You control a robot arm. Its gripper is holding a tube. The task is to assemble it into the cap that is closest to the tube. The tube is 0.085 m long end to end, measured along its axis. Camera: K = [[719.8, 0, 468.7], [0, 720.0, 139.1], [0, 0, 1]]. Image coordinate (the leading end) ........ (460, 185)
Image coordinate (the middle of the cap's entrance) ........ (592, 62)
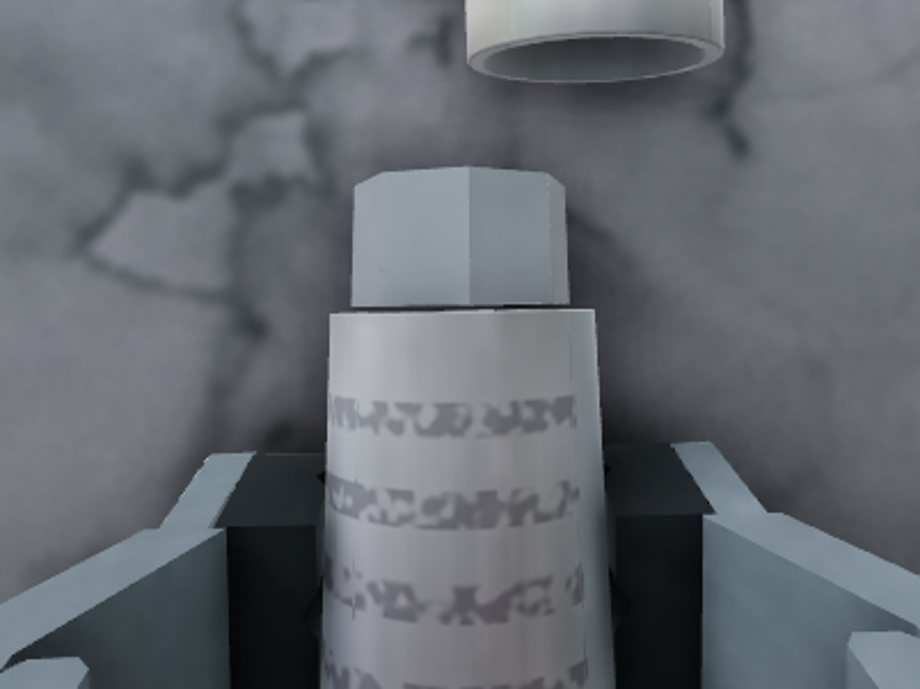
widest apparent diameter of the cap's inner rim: 225 px
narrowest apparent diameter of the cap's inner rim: 43 px
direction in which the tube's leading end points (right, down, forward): [-0.02, -0.97, 0.23]
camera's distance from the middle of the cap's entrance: 8.5 cm
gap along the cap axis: 14.1 mm
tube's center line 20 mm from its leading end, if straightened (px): (461, 364)
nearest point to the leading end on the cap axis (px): (595, 184)
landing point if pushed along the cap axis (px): (459, 64)

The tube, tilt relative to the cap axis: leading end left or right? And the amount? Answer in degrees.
left, 1°

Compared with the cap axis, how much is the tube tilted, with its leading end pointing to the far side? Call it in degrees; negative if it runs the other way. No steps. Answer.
8

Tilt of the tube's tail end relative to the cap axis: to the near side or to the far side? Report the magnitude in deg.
near side, 8°
